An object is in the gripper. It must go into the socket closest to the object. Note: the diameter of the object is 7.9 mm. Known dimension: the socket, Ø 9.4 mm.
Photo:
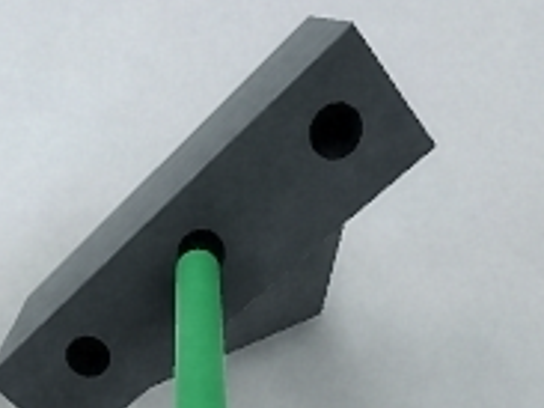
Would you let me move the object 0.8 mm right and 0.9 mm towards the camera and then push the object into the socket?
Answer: Not yet. Swing the object's rear end 12° towards the camera, pivoting on its leading end. Then make that move, and slide it straight in.
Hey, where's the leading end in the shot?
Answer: (197, 269)
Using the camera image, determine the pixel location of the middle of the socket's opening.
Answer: (201, 254)
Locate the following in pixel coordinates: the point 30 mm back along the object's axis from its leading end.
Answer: (199, 365)
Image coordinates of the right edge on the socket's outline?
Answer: (225, 252)
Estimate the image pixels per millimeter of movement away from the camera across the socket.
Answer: 5.2
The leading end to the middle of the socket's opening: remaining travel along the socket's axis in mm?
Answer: 6.5 mm
